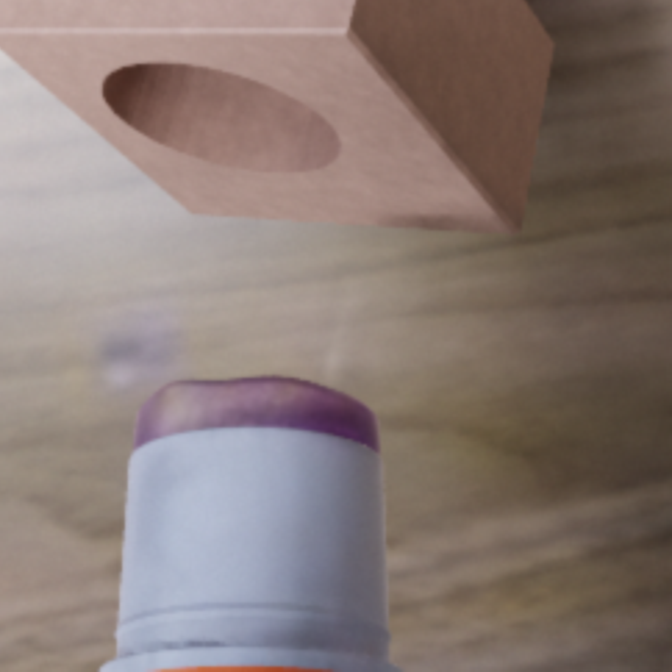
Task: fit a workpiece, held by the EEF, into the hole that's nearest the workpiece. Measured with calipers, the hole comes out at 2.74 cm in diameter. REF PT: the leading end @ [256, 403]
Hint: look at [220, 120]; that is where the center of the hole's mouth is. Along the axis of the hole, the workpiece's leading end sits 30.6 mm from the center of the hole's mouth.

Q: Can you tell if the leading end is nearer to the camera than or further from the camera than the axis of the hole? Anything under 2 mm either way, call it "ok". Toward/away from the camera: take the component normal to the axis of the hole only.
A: nearer
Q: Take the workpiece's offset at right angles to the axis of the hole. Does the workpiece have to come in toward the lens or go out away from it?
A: out
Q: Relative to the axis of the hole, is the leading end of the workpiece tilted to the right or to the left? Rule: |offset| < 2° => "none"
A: left
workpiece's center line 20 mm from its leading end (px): [252, 625]
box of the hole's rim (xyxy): [101, 62, 340, 172]
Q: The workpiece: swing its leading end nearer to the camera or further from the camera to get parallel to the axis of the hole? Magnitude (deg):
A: nearer, 5°
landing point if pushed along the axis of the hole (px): [327, 117]
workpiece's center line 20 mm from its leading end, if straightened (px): [202, 620]
